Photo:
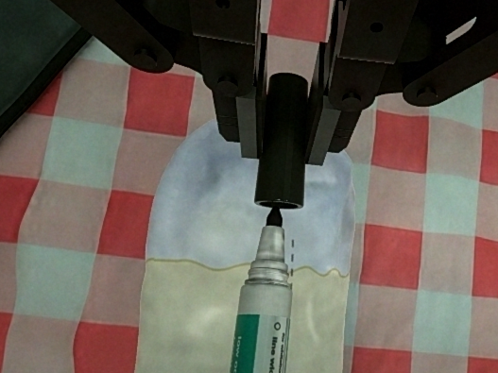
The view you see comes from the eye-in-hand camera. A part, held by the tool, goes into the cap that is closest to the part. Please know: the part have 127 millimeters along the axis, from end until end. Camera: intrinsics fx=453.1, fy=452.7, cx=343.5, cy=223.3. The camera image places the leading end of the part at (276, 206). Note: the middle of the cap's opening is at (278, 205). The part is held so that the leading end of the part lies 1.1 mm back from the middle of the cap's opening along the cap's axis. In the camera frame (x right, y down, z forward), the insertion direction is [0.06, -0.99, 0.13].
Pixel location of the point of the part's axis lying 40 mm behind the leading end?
(262, 333)
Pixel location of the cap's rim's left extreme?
(259, 203)
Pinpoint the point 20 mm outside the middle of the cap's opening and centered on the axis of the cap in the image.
(274, 265)
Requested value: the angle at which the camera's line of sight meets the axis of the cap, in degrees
81 degrees
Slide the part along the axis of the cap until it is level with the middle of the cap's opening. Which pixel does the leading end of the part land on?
(276, 203)
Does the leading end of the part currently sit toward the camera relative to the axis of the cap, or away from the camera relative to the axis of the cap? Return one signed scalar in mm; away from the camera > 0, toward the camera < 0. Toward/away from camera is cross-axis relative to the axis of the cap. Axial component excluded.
-4
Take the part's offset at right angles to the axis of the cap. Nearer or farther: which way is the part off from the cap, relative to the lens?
Nearer
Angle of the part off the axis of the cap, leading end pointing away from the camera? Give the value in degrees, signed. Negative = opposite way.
+11
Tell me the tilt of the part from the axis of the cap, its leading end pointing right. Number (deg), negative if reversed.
+2
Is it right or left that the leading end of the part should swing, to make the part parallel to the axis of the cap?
left
